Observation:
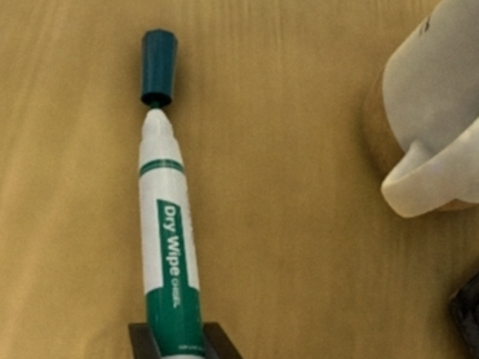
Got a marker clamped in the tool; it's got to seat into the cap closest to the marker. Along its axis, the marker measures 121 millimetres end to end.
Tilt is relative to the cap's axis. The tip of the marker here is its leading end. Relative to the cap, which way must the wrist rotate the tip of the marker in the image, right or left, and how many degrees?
Right, 7.2 degrees
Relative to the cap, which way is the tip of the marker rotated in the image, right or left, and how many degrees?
Left, 7.2 degrees
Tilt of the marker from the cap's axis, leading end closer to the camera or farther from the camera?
Farther
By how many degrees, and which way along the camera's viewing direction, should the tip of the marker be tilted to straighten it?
13.6° toward the camera
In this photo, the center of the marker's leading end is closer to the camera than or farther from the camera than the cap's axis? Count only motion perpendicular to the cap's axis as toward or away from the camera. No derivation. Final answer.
Closer
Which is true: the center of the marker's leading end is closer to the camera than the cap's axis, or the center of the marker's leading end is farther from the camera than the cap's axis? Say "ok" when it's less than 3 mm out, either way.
Closer
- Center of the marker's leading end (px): (153,102)
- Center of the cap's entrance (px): (156,99)
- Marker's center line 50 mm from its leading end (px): (163,200)
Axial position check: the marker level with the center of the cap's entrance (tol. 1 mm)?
No
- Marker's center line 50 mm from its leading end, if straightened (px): (145,213)
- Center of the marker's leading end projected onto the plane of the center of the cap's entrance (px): (154,88)
